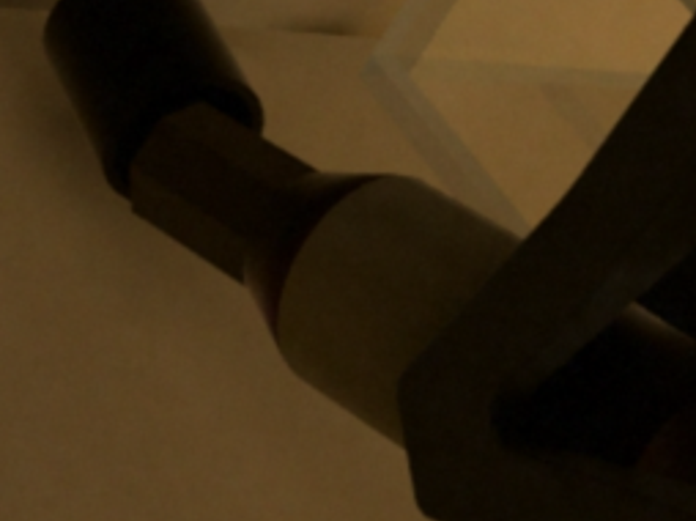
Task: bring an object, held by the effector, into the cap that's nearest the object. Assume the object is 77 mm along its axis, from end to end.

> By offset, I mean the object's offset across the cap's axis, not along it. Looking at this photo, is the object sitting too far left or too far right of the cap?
It's sitting too far left.
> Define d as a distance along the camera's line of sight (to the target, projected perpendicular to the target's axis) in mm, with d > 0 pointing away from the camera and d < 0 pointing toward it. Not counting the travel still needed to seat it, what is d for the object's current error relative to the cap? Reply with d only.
-5
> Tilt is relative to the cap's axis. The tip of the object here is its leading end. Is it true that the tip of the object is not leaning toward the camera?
Yes
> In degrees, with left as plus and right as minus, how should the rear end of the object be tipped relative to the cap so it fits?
+21°
